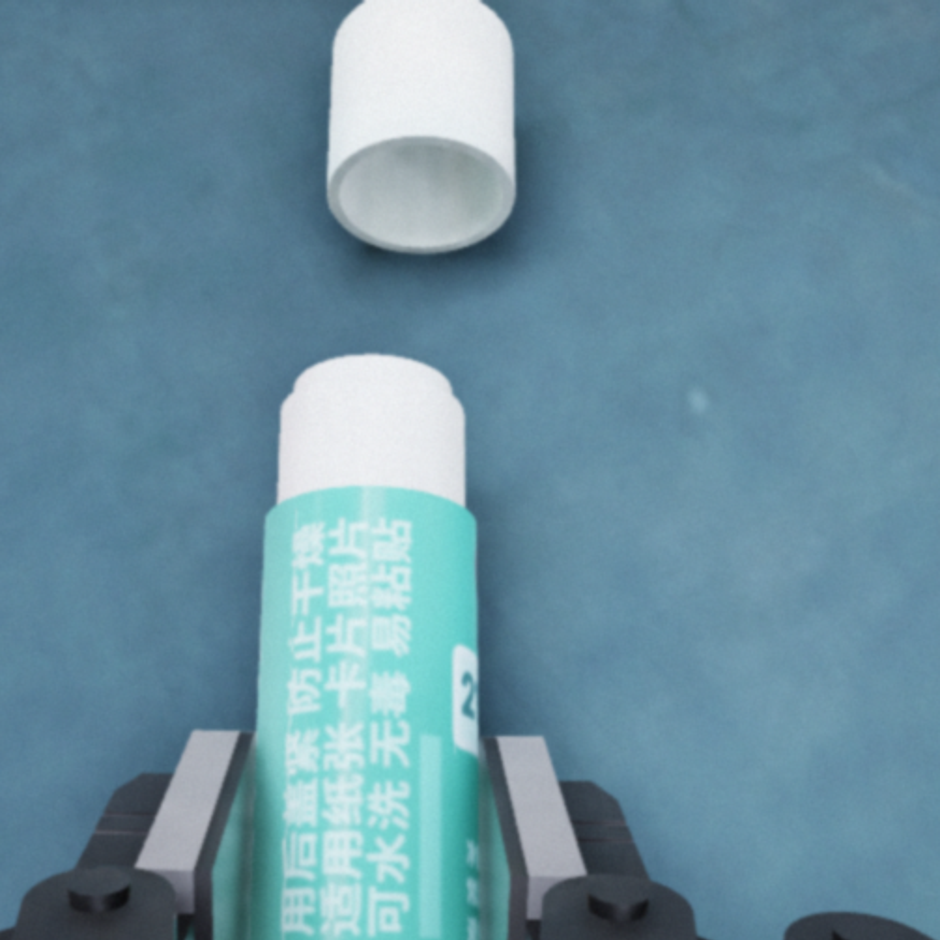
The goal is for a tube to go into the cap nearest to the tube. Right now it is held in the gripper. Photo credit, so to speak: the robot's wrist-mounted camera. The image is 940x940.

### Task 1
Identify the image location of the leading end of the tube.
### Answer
(373, 390)
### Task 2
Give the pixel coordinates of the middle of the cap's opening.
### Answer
(420, 198)
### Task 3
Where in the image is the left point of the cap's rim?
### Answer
(338, 196)
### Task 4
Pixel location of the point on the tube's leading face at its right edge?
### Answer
(452, 392)
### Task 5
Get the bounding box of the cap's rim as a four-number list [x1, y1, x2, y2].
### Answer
[340, 145, 501, 246]
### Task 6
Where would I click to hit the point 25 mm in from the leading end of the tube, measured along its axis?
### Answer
(369, 592)
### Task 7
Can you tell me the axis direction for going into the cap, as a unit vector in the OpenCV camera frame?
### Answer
[0.01, -0.93, 0.37]
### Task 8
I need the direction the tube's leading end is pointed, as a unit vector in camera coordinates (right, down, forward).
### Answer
[0.01, -0.95, 0.31]
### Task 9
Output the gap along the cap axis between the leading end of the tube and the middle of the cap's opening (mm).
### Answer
35
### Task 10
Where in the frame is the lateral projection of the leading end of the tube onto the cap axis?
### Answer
(417, 433)
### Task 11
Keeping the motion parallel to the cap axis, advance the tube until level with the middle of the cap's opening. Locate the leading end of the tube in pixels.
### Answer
(379, 147)
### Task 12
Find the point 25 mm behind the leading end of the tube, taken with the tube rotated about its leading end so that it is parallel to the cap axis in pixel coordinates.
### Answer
(367, 587)
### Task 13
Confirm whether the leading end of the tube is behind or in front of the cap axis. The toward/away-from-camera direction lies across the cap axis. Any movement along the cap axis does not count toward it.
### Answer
In front
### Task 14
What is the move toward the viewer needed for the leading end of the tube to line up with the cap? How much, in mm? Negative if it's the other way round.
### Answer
-10
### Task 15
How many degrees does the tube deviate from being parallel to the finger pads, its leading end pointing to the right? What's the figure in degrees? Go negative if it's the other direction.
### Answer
-0.5
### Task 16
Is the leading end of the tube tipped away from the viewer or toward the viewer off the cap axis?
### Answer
Toward
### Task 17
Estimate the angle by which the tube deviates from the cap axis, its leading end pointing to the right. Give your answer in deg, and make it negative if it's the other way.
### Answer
-0.5
